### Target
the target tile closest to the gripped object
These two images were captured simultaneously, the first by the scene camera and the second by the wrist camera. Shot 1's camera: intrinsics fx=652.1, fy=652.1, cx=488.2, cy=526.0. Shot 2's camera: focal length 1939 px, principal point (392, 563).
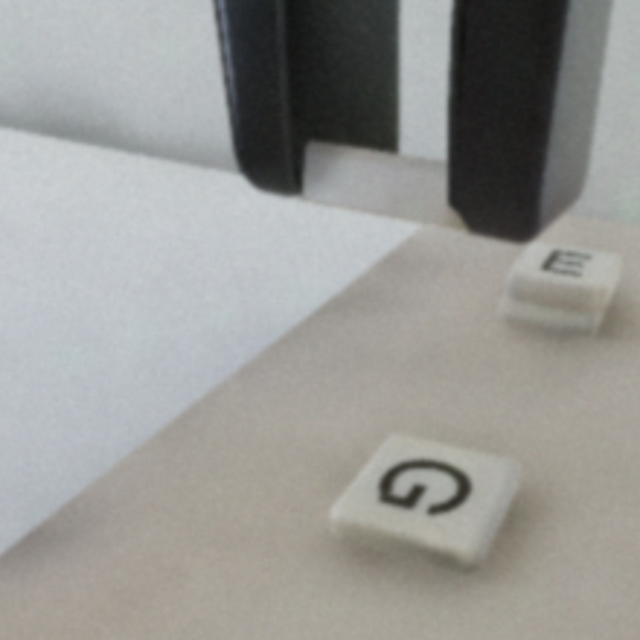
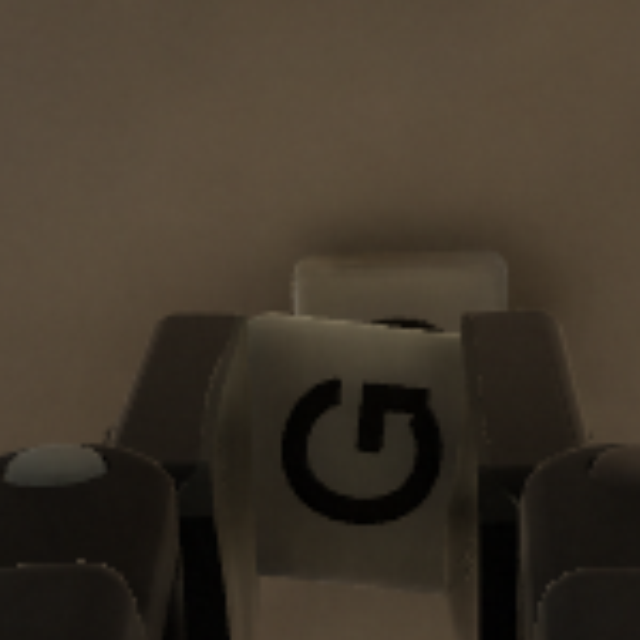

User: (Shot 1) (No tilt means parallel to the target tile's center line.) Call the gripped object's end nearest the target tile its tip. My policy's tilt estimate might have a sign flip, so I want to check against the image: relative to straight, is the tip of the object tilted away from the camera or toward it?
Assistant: The tip is tilted toward the camera.
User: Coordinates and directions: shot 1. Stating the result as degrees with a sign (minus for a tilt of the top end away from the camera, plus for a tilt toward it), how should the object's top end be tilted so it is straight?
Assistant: +17°
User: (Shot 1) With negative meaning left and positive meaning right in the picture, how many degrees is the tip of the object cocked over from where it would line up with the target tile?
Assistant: -9°
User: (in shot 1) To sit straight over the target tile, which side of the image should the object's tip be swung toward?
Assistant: Right
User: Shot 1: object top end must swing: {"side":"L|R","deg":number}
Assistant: {"side":"L","deg":9}
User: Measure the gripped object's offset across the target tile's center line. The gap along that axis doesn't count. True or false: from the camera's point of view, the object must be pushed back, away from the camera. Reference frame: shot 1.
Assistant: False
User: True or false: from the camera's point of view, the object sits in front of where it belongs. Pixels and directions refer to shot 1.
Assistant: False
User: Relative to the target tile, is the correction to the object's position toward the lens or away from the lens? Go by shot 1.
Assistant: Toward the lens
